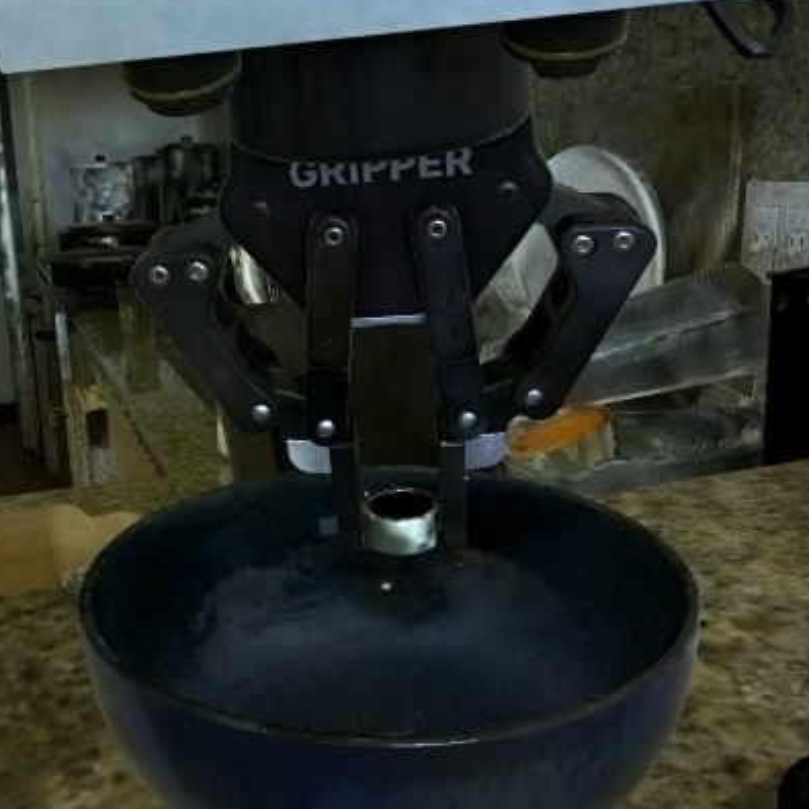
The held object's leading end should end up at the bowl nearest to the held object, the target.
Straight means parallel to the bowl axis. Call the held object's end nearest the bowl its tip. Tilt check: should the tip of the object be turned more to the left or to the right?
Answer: left
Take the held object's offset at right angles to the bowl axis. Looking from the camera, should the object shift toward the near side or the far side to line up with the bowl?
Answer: Near side
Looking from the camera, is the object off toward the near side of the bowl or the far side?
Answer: Far side
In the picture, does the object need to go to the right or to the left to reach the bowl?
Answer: It needs to go to the left.
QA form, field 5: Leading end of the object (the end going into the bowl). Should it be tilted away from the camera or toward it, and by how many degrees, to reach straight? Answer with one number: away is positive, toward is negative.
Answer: -5.2°
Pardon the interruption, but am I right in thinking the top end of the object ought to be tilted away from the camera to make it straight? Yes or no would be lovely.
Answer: Yes
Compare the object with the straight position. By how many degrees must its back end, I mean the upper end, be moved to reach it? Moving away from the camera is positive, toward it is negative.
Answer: +5.2°
